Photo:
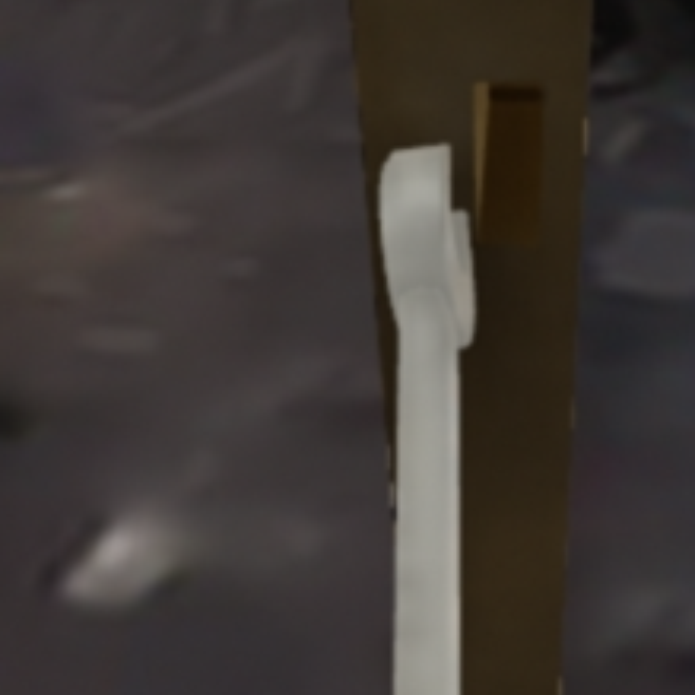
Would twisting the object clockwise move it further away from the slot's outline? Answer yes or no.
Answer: No
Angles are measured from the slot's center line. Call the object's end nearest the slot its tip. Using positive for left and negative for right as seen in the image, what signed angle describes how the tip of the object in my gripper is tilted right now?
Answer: 4°
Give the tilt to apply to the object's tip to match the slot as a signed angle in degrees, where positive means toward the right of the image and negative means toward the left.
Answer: +4°
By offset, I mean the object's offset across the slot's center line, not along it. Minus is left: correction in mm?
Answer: 6.5 mm
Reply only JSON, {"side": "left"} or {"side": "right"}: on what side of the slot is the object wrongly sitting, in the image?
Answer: {"side": "left"}
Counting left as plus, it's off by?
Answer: 6.5 mm
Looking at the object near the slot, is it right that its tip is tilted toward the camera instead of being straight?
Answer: Yes
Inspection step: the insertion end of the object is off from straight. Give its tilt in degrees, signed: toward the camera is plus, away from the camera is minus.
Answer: 10°
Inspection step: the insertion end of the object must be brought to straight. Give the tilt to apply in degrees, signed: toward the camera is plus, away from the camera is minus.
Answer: -10°
